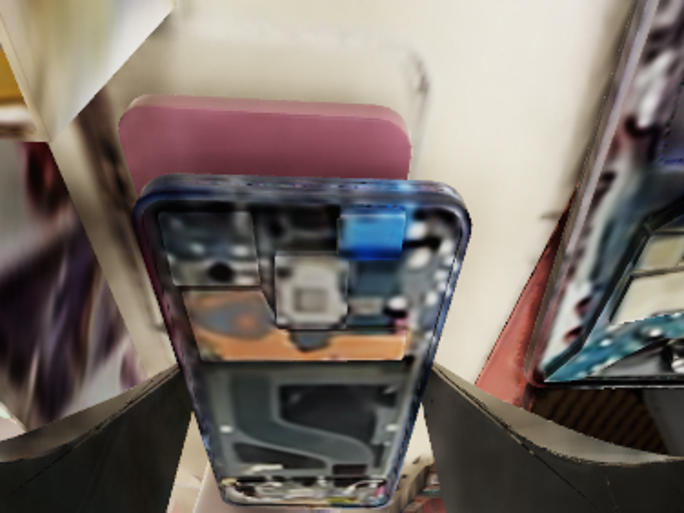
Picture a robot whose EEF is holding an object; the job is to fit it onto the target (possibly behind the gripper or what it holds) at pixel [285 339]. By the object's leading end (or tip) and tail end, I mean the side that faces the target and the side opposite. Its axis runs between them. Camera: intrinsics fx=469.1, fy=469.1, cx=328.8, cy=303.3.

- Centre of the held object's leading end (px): [307, 390]
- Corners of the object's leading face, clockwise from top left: [132, 171], [473, 175], [388, 491], [226, 493]
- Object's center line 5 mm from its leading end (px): [306, 402]
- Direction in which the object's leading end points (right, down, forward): [-0.02, -0.70, 0.71]
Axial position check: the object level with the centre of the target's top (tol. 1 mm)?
No
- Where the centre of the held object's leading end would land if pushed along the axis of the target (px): [310, 353]
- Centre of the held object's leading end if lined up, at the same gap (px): [280, 375]
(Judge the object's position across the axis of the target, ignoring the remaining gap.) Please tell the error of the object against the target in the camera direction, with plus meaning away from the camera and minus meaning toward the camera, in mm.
+7.0 mm
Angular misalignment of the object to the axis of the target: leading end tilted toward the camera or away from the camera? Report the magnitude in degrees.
3° away
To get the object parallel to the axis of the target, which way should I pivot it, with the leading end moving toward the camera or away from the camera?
Toward
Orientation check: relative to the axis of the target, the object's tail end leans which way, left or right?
Right
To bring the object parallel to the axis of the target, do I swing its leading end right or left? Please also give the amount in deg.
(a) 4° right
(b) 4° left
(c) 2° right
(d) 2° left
a
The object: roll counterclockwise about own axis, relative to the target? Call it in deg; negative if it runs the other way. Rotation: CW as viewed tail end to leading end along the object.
0
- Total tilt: 5°
